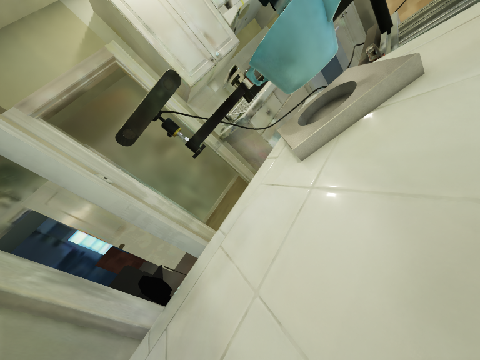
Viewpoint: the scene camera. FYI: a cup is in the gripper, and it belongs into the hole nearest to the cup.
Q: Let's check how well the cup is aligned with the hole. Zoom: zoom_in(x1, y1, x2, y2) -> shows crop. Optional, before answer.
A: zoom_in(260, 0, 430, 170)
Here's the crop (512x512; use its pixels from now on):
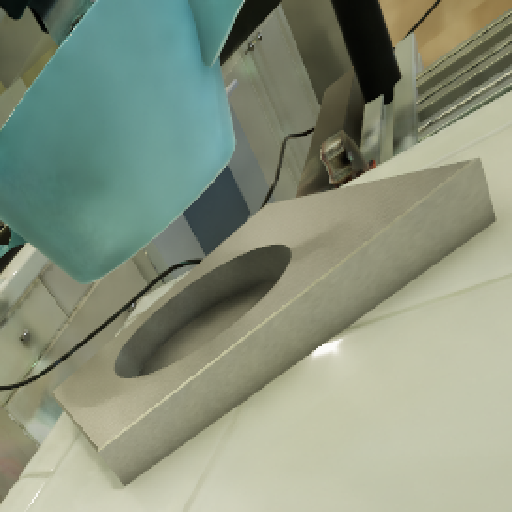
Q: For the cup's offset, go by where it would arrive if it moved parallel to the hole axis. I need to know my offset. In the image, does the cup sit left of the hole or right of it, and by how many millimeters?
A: Right of it, 4.1 mm
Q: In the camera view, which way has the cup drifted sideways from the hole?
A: To the right
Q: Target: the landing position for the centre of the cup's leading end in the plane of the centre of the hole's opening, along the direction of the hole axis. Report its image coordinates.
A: [199, 307]
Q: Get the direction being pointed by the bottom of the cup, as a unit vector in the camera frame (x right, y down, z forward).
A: [0.69, 0.64, 0.34]
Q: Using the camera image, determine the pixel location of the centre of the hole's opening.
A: [191, 315]
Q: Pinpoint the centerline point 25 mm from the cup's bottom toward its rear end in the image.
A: [119, 170]
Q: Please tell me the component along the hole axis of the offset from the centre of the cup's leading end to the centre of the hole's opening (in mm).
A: 44.0
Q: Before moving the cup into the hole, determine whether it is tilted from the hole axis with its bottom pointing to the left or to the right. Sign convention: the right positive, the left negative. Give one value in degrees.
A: 0.1
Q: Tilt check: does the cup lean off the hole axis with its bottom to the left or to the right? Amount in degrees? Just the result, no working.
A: 0.1° right
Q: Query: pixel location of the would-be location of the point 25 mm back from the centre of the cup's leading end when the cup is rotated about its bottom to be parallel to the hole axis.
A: [119, 170]
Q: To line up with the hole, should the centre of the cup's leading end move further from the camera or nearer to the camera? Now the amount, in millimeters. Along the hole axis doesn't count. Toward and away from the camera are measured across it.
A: Unclear from this view: somewhere between 11.0 mm nearer and 0.0 mm. I'd look again from closer, or from another side.
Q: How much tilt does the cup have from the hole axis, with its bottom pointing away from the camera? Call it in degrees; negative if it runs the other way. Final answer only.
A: -1.6
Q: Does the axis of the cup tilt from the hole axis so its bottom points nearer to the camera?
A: yes
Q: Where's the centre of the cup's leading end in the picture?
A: [150, 224]
